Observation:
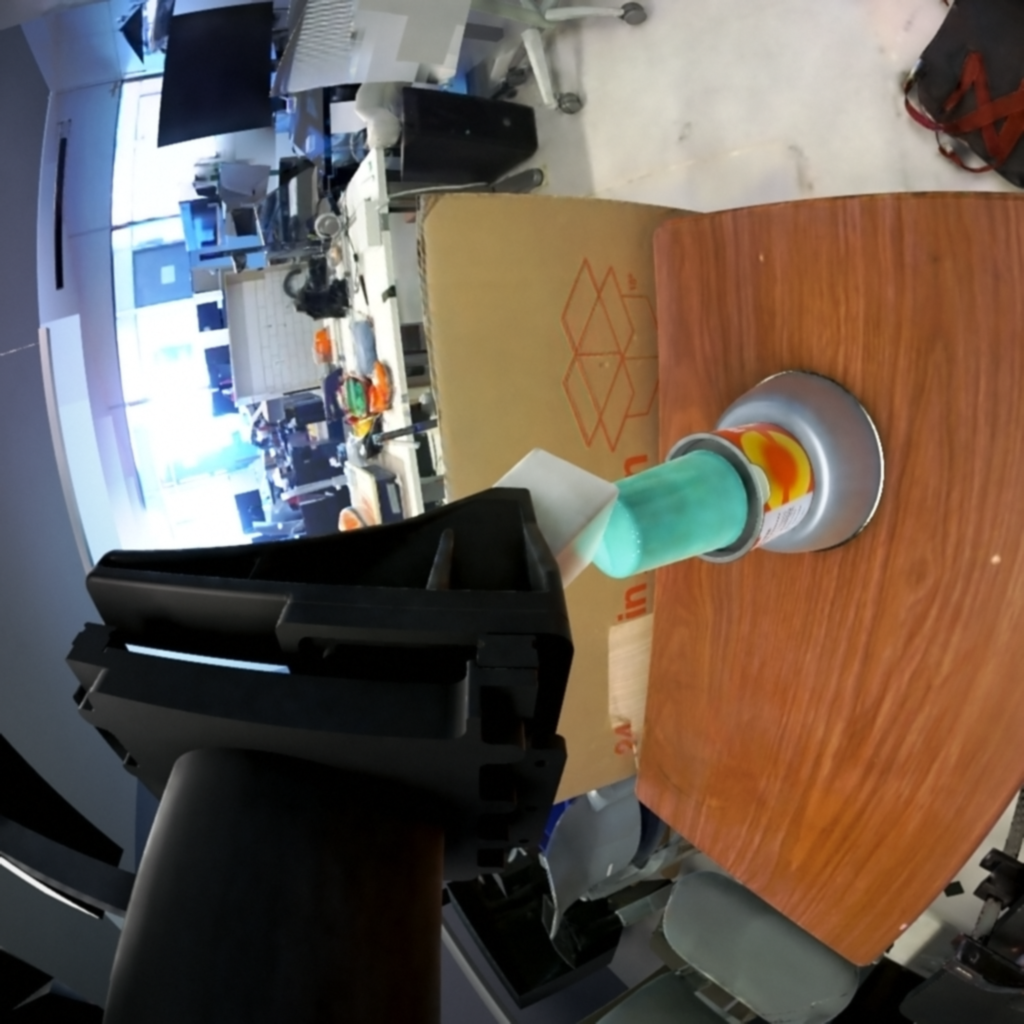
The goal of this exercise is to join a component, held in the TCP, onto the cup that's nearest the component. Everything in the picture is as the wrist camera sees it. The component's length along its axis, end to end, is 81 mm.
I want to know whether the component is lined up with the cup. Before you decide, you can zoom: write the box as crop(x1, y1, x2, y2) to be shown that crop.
crop(460, 310, 810, 660)
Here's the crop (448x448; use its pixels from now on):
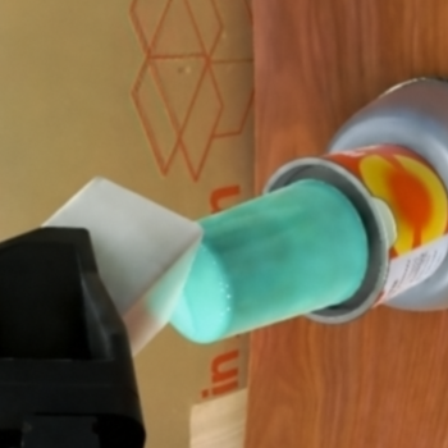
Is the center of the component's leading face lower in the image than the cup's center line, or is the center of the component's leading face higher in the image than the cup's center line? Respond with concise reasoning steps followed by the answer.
Leading end at (134, 249), cup at (187, 287)
Gap along the axis ≈ 21.5 mm
Pushed straight on, it lands at (190, 233)
Its miss has a component of 50.4 px up in the image
Scale that way ≈ 3.19 px/mm
Offset = 50.4 / 3.19 = 15.8 mm
Answer: Higher
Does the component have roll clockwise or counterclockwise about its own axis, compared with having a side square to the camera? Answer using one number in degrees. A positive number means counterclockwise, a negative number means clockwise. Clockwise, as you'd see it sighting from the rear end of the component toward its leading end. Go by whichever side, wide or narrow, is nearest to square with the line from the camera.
+23
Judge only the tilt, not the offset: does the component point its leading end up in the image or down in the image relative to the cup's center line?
Up
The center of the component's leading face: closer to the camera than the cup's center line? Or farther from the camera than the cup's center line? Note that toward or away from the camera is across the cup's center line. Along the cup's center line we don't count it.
Closer
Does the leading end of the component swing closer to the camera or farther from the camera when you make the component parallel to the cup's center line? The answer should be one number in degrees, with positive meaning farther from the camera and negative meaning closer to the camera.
-20
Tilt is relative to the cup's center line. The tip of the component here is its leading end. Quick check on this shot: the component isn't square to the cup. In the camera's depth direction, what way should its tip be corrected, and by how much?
Toward the camera, 20°
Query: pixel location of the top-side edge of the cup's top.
(170, 230)
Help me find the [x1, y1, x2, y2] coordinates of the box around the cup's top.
[151, 228, 229, 343]
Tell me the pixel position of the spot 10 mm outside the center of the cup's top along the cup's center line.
(163, 295)
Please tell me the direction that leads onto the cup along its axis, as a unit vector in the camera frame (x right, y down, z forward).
[0.85, -0.23, 0.48]
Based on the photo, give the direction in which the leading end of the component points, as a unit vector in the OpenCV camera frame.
[0.52, -0.44, 0.73]
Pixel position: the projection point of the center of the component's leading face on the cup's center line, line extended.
(134, 305)
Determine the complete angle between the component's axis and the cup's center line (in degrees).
27
